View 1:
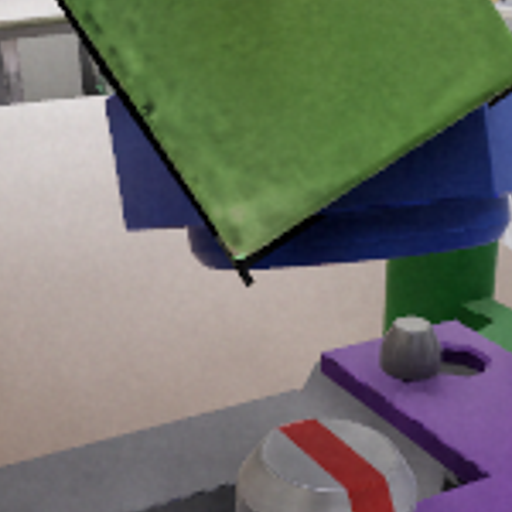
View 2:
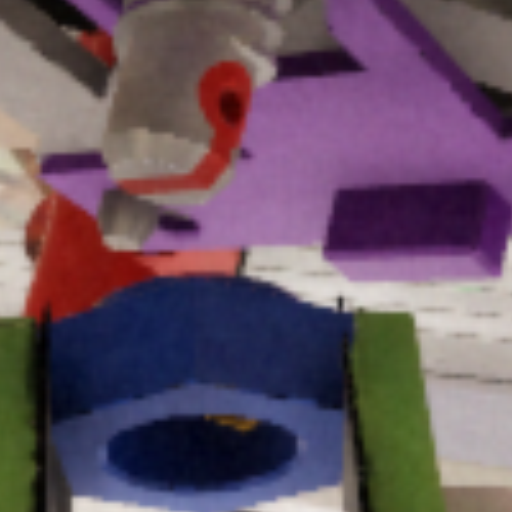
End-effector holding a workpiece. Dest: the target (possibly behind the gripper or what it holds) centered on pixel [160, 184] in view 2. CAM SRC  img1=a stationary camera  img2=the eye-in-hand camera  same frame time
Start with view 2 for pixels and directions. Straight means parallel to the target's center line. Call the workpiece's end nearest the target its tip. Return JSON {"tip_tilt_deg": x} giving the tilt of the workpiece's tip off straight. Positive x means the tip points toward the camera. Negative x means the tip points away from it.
{"tip_tilt_deg": -10}
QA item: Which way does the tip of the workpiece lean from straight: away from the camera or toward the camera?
The tip leans 10° away from the camera.
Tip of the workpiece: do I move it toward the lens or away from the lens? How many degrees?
Toward the lens, 10°
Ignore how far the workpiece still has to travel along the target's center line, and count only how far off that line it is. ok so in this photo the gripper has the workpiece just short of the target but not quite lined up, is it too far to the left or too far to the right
too far to the right
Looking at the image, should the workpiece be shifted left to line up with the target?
Yes
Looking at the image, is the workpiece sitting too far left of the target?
No
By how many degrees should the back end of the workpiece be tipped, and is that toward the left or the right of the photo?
14°, toward the left.
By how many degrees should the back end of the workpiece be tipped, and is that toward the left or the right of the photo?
14°, toward the left.
